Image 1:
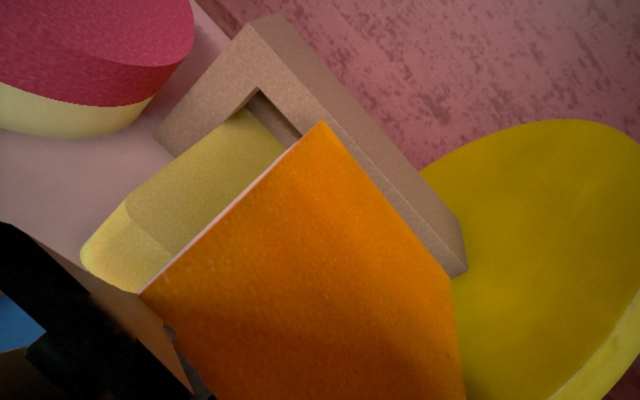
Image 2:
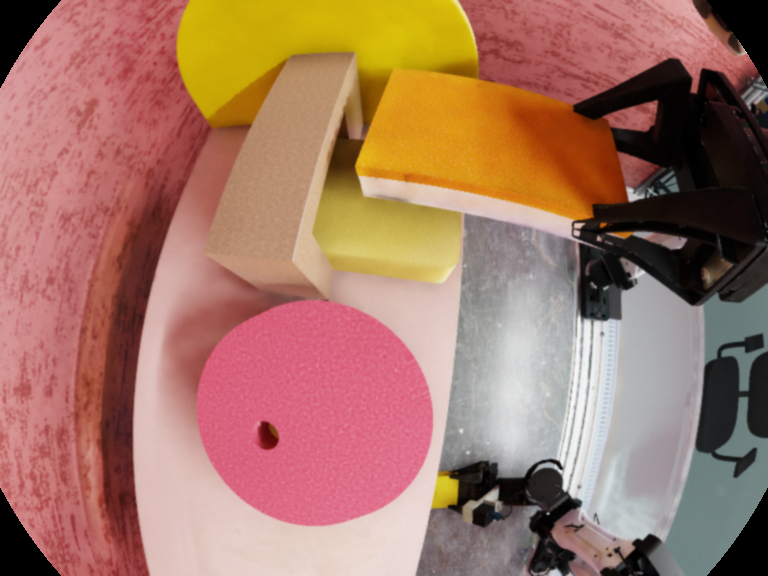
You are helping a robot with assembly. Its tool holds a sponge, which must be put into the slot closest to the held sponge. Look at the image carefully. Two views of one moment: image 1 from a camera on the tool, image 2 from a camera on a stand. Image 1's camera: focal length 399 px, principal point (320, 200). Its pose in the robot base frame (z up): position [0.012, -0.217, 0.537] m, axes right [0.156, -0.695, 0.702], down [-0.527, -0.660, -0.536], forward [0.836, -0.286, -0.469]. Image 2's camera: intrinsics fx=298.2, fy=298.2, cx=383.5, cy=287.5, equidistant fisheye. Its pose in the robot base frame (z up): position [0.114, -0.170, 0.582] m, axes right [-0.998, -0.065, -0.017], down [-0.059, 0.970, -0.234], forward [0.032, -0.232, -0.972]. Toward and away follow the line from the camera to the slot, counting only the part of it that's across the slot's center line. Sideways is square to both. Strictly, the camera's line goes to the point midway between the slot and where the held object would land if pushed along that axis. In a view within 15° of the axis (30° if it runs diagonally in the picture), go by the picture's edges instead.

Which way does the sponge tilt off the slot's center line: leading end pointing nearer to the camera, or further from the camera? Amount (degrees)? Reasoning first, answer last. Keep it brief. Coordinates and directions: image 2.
If it were straight, the sponge would be seen about 84° from end-on
It's seen about 77° from end-on
Its tail end leans 84 - 77 = 7° nearer to the camera, so its leading end points further from the camera
Answer: Further, 7°
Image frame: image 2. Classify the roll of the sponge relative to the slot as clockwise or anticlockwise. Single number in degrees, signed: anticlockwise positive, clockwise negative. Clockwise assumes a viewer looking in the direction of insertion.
-1
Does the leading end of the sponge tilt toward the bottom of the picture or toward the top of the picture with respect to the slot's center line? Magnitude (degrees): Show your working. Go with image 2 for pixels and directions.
Leading end at (379, 124)
50 mm back along its center line: (488, 141)
If it were straight, that would be at (486, 138)
The difference has a component of 4.4 px toward the bottom of the picture
At about 2.09 px/mm, that's 4.4 / 2.09 = 2.1 mm
Its tail end leans asin(2.1 / 50) = 2° that way, so its leading end points toward the top of the picture
Answer: Up, 2°
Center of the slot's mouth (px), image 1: (303, 174)
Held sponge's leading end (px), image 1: (364, 217)
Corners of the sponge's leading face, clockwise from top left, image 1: (276, 157), (322, 118), (451, 276), (401, 303)
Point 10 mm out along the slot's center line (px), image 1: (297, 185)
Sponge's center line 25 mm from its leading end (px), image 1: (353, 255)
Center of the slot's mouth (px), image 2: (333, 176)
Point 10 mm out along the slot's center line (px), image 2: (353, 177)
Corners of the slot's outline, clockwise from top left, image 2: (344, 110), (349, 138), (323, 253), (311, 233)
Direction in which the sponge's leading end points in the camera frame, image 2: [-0.97, -0.20, 0.12]
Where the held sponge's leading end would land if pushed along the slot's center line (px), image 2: (337, 122)
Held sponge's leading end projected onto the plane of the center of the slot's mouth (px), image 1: (369, 191)
